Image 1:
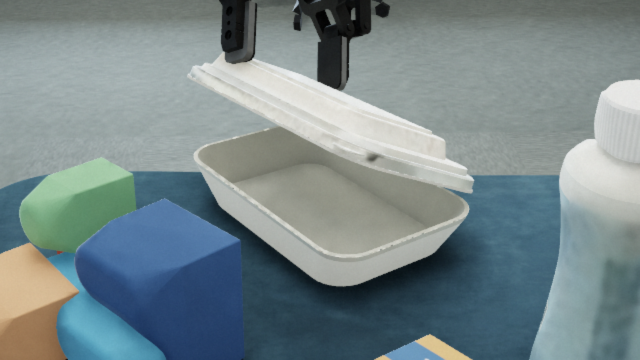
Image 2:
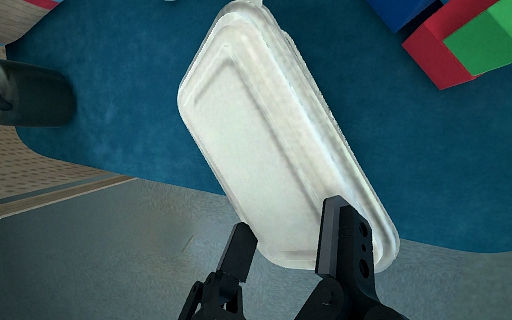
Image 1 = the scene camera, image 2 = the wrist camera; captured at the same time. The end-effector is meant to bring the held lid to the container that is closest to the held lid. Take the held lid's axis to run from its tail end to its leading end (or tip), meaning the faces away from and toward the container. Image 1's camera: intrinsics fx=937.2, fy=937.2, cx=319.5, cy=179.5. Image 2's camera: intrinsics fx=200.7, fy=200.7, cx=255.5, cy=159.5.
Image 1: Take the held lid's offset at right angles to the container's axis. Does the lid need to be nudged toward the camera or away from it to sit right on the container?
Toward it

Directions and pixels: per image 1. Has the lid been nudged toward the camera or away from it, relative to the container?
Away from it

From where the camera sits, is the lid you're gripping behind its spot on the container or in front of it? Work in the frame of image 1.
Behind

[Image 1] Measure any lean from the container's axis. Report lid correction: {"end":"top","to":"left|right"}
{"end":"top","to":"left"}

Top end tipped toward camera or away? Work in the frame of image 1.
away

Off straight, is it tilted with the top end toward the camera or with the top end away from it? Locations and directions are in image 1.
Top away

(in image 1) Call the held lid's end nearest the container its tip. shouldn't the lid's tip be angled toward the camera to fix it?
no
